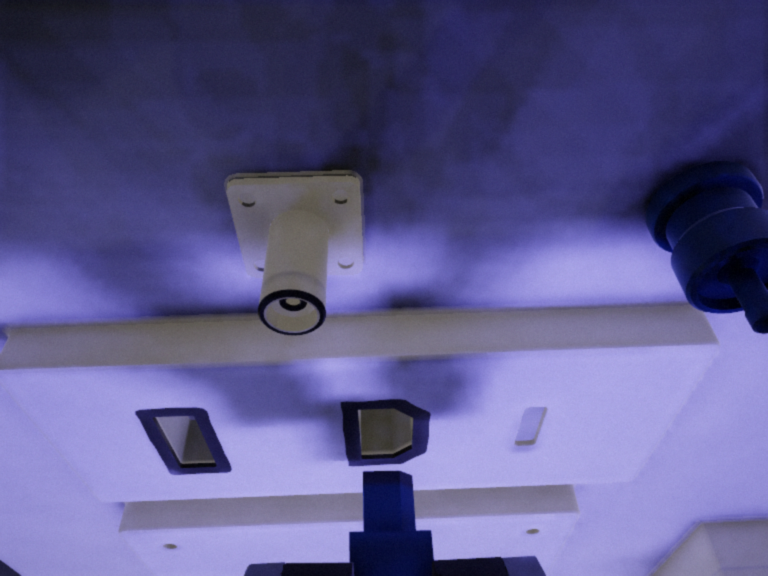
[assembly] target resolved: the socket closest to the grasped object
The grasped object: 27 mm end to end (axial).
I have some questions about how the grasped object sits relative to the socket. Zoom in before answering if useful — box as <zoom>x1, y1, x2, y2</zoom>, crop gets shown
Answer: <zoom>220, 286, 510, 576</zoom>
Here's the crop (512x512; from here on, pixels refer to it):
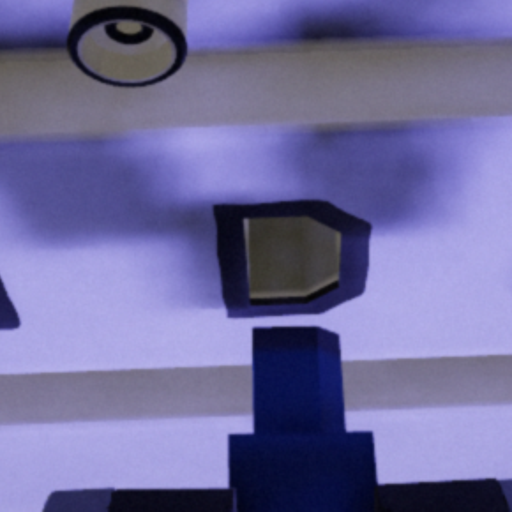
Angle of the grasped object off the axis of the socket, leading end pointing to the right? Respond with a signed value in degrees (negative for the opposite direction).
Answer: 0
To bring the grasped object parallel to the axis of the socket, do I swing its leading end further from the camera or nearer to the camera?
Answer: further
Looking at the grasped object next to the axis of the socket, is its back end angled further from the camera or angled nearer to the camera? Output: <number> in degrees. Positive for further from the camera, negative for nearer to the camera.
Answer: 3
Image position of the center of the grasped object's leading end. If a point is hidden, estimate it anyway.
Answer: (297, 360)
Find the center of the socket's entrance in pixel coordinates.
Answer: (293, 263)
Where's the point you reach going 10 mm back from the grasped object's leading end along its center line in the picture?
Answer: (300, 465)
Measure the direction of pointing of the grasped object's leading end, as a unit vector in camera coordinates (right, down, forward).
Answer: [-0.03, -0.77, 0.64]
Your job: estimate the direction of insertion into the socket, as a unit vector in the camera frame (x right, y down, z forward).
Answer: [-0.04, -0.73, 0.68]
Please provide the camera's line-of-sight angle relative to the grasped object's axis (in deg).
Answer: 68 degrees
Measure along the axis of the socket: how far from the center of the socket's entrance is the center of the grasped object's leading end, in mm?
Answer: 10.8 mm
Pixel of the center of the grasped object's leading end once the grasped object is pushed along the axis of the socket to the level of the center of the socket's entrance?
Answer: (293, 262)
